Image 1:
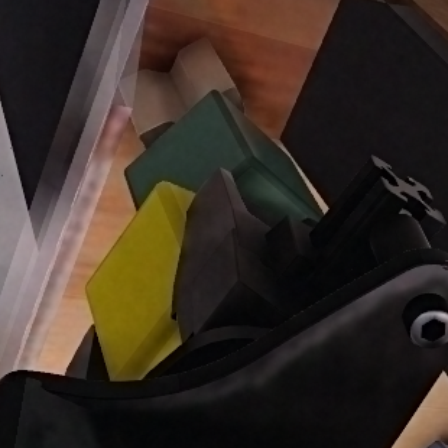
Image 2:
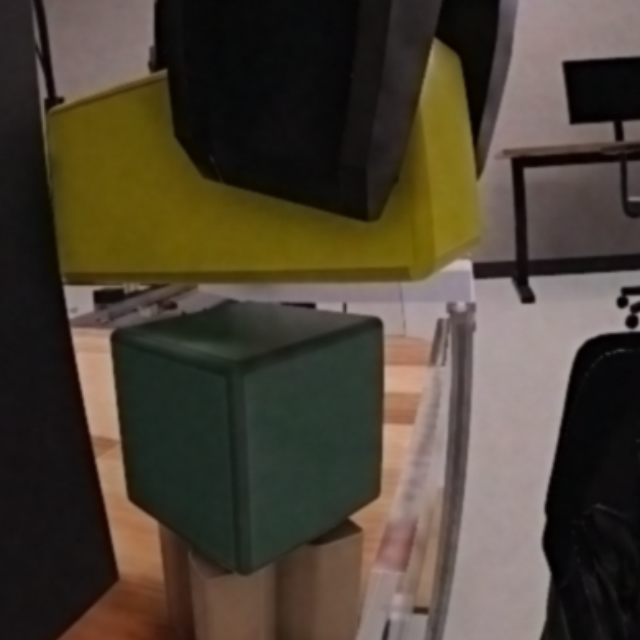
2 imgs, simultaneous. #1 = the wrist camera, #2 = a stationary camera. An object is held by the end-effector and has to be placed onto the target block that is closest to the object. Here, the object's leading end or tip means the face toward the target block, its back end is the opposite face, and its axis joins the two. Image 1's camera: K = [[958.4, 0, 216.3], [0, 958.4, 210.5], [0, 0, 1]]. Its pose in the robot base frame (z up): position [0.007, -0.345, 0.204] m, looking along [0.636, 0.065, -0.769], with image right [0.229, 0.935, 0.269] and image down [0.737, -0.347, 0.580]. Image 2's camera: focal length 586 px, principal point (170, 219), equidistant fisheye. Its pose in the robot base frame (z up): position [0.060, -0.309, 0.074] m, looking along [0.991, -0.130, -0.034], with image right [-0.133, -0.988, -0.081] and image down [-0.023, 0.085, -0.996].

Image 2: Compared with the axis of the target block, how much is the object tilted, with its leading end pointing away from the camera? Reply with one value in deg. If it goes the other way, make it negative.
-1

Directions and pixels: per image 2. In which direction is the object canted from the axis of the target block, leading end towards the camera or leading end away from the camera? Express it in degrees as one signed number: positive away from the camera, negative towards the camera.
-1

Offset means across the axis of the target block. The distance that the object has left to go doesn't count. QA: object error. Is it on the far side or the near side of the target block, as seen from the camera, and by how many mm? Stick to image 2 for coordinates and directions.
Far side, 3 mm

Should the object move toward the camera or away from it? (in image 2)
toward

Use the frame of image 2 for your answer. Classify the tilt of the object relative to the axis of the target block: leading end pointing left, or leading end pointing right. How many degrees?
1° right

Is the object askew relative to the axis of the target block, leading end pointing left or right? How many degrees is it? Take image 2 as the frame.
1° right

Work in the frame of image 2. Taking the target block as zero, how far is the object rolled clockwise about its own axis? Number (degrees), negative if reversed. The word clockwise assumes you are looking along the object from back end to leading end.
-14

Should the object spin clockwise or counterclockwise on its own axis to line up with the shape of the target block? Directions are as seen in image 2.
Clockwise

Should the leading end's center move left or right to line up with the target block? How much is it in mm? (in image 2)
3 mm left

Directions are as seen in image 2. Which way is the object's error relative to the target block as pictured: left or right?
Right
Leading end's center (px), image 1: (240, 276)
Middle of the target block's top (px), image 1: (244, 240)
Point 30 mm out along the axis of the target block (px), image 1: (291, 338)
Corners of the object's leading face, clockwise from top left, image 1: (158, 174), (384, 267), (306, 357), (80, 285)
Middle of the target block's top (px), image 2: (243, 323)
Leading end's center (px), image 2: (259, 270)
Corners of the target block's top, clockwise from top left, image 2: (105, 328), (250, 297), (388, 314), (232, 365)
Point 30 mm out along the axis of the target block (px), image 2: (227, 113)
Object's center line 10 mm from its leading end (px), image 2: (253, 202)
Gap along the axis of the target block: 7 mm
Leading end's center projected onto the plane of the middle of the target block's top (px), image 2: (262, 317)
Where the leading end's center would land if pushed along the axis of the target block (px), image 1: (230, 254)
